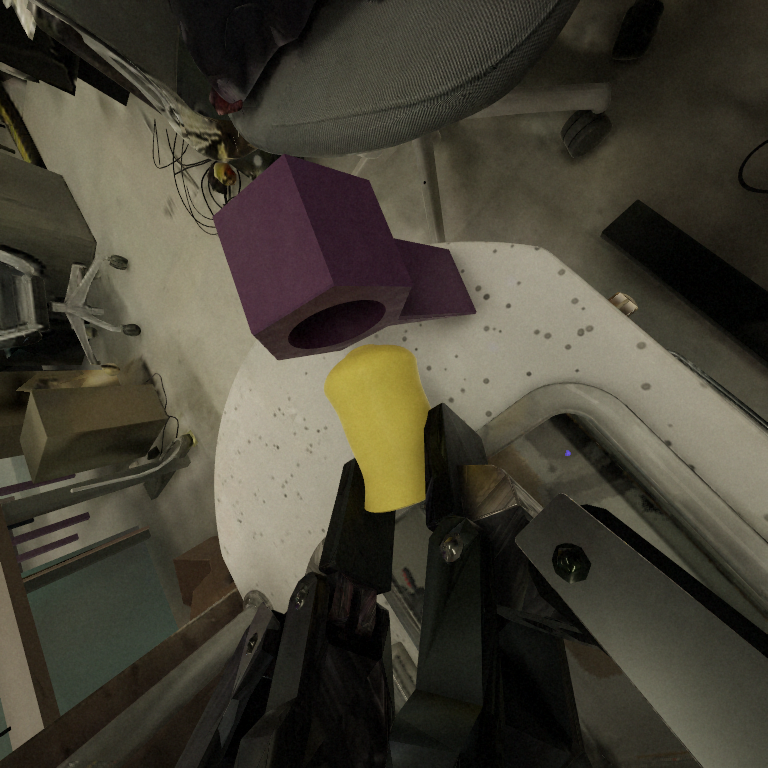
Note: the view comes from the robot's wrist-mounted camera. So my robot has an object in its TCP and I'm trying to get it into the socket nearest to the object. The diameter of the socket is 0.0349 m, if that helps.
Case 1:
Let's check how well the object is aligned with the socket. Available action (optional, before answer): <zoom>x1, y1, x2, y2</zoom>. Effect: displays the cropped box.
<zoom>190, 270, 480, 560</zoom>
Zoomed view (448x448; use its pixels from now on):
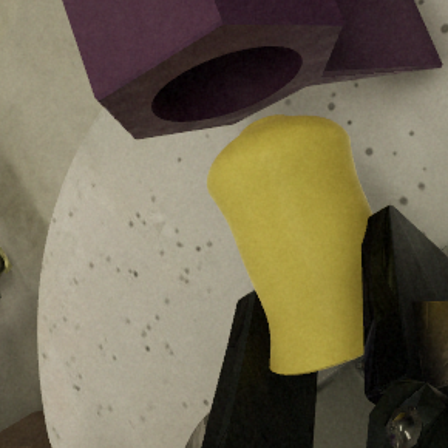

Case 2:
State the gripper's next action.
Move the object 4.2 mm left. Then slide it straight in.
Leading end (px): (262, 121)
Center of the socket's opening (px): (229, 88)
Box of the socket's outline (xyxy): [151, 46, 302, 121]
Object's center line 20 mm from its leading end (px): (295, 205)
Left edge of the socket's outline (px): (155, 115)
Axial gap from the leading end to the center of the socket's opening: 9.8 mm
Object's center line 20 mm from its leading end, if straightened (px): (294, 205)
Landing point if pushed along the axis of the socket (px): (247, 82)
